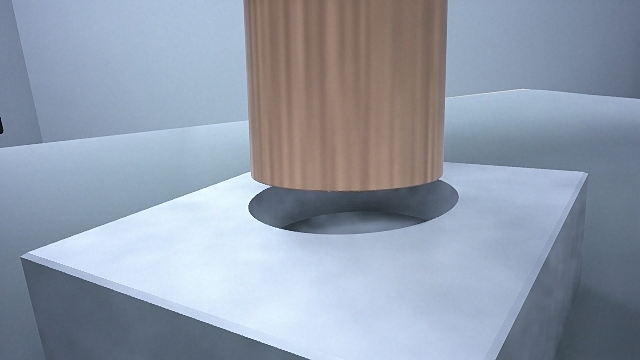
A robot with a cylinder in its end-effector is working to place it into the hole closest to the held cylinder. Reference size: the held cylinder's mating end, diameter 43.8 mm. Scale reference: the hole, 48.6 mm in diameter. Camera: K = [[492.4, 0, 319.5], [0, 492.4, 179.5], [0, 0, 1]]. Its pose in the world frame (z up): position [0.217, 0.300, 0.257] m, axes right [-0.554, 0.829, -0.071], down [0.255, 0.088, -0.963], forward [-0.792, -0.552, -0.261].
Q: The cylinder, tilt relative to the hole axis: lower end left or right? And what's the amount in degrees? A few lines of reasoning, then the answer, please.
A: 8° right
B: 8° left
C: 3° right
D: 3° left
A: Lower end at (346, 173)
30 mm back along its center line: (345, 39)
If it were straight, that would be at (338, 38)
The difference has a component of 6.8 px right
At about 4.59 px/mm, that's 6.8 / 4.59 = 1.5 mm
Its tail end leans asin(1.5 / 30) = 3° that way, so its lower end points left
Answer: D
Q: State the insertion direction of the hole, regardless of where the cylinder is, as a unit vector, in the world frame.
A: [0.00, 0.00, -1.00]
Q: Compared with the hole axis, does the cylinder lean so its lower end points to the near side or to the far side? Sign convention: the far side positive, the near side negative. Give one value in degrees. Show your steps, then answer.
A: If it were straight, the cylinder would be seen about 75° from end-on
It's seen about 81° from end-on
Its tail end leans 81 - 75 = 6° to the far side, so its lower end points to the near side
Answer: -6
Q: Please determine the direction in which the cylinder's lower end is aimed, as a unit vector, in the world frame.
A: [0.10, 0.00, -0.99]
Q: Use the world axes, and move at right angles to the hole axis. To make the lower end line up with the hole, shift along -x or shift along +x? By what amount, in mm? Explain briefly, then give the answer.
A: Move right ≈ 1.0 mm, along [-0.52, 0.85, 0.00]
Move to the far side ≈ 0.4 mm, along [-0.85, -0.52, 0.00]
x: 1.0 × -0.52 + 0.4 × -0.85 = -0.9 mm
Answer: 0.9 mm -x
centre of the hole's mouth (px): (351, 195)
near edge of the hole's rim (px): (354, 234)
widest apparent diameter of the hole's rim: 210 px
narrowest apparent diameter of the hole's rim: 64 px
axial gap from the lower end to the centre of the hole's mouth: 5.7 mm
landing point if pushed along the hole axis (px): (347, 196)
